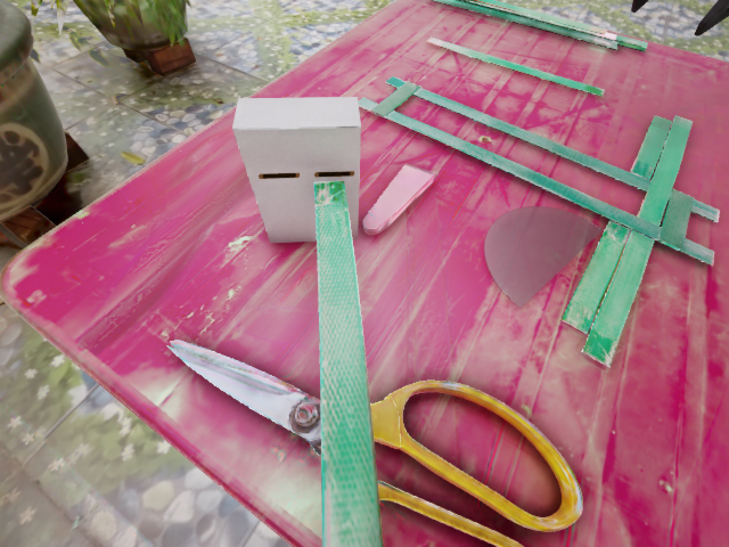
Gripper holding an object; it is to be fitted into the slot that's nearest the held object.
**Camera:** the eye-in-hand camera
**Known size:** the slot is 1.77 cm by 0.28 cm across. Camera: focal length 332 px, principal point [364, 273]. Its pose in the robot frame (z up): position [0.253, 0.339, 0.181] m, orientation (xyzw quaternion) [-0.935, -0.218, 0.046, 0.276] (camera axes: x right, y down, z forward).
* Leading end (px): [329, 181]
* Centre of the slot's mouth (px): [334, 174]
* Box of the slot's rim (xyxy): [317, 171, 350, 176]
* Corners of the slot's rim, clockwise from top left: [317, 172], [350, 171], [350, 175], [318, 176]
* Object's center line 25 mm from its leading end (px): [330, 216]

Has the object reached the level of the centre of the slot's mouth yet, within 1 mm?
No
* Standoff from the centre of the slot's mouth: 12.5 mm
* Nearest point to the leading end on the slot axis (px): [335, 190]
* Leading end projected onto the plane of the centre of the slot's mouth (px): [328, 165]
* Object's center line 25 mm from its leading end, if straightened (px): [330, 219]

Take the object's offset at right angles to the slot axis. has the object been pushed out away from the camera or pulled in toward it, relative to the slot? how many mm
pulled in toward the camera, 5.9 mm

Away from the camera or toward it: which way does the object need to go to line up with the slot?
away

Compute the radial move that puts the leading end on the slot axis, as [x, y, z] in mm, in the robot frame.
[2.5, 1.5, -6.0]

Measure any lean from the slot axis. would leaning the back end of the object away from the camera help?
yes

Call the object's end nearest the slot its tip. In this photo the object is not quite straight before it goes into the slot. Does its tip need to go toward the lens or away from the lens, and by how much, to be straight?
Toward the lens, 4°

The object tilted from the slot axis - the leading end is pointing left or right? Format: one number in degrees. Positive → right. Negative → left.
0

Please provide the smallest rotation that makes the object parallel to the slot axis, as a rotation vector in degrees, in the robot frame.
[3, 2, 0]

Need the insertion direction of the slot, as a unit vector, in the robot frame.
[-0.51, 0.86, 0.00]

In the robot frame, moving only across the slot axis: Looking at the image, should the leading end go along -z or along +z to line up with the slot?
-z
